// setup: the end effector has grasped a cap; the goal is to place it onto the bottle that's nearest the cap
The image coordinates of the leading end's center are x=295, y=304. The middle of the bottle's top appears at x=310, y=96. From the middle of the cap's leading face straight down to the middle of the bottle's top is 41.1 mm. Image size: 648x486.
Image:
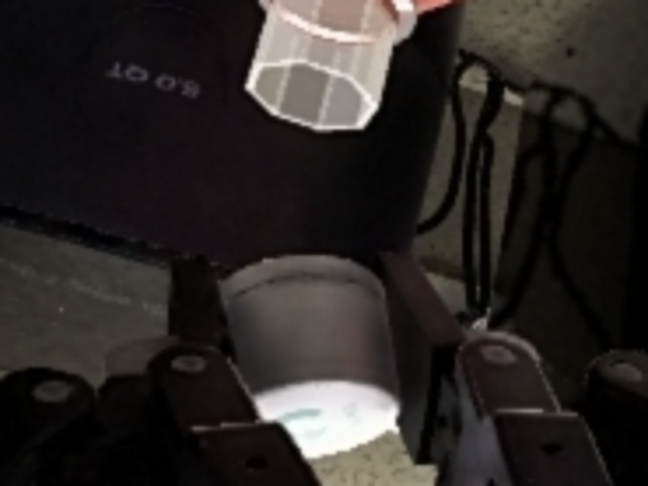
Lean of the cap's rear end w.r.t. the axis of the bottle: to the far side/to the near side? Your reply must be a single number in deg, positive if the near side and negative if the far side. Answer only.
17
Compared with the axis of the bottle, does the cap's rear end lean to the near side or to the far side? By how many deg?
17° to the near side
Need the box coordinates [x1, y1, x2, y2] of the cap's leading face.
[207, 252, 383, 348]
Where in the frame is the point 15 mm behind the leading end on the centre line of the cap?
x=306, y=379
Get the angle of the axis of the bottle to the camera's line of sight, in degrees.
61
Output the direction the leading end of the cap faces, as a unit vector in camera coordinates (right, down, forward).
[-0.04, -0.86, 0.51]
